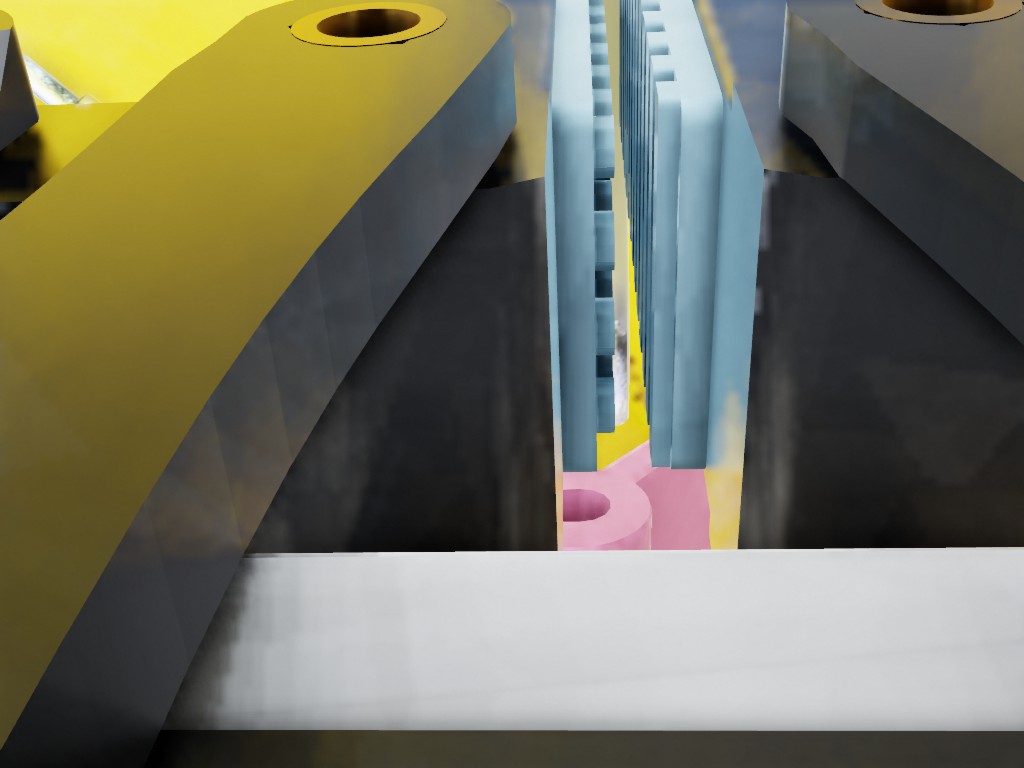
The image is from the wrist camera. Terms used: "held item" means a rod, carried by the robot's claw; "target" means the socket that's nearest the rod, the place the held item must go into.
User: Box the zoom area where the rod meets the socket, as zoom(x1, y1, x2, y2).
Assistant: zoom(420, 80, 970, 630)
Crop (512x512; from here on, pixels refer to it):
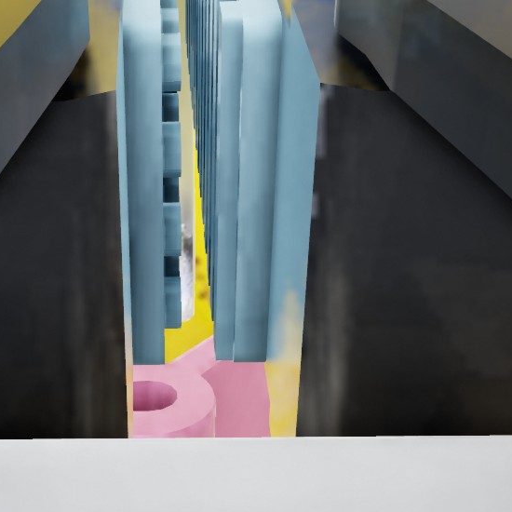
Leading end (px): (180, 315)
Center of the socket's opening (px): (142, 395)
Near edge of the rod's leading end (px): (180, 323)
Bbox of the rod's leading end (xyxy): [166, 308, 193, 323]
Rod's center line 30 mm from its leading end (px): (183, 88)
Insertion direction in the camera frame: [0.03, 0.90, 0.43]
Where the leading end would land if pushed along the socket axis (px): (179, 409)
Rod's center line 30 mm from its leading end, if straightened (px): (183, 77)
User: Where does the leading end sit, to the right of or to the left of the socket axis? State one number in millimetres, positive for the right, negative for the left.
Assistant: 5
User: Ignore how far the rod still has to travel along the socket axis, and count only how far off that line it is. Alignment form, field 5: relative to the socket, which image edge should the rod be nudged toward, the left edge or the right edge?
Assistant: Left edge
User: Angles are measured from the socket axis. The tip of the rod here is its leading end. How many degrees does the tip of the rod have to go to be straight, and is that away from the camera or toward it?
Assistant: 7.4°, toward the camera
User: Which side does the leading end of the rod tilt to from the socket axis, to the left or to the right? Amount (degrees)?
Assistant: Right, 0.1°
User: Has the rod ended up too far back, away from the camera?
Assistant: No
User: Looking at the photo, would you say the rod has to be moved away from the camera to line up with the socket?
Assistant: Yes
